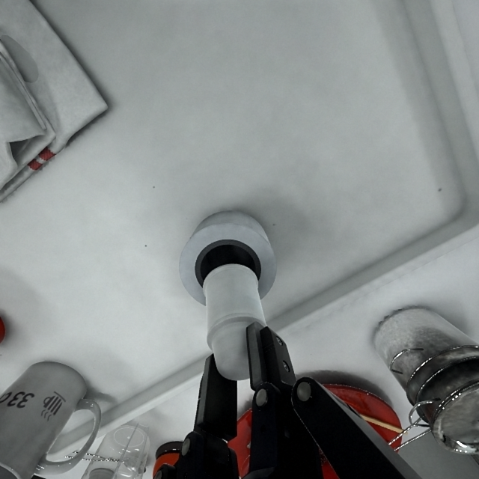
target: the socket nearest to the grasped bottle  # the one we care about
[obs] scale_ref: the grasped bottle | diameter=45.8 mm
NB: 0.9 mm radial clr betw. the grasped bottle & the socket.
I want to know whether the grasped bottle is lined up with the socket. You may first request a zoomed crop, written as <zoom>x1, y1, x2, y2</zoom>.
<zoom>110, 170, 330, 390</zoom>
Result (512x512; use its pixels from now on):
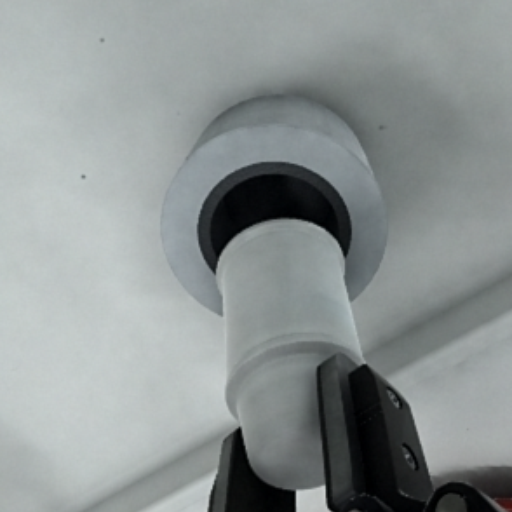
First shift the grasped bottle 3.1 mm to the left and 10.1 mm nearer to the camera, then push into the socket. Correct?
Not yet. Tilt the grasped bottle's tail end 7.3 degrees to the left and 10.0 degrees nearer to the camera, pivoting on its leading end. Then make that move, and guide it straight in.
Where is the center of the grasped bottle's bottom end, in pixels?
(281, 270)
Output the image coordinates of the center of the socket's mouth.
(274, 234)
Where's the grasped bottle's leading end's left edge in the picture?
(216, 272)
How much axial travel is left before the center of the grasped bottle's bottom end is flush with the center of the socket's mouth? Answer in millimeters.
7.9 mm
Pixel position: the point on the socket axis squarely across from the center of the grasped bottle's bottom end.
(273, 244)
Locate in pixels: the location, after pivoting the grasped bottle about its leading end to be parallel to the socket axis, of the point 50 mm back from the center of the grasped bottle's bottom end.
(276, 369)
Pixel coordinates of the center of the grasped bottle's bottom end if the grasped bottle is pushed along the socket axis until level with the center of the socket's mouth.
(281, 259)
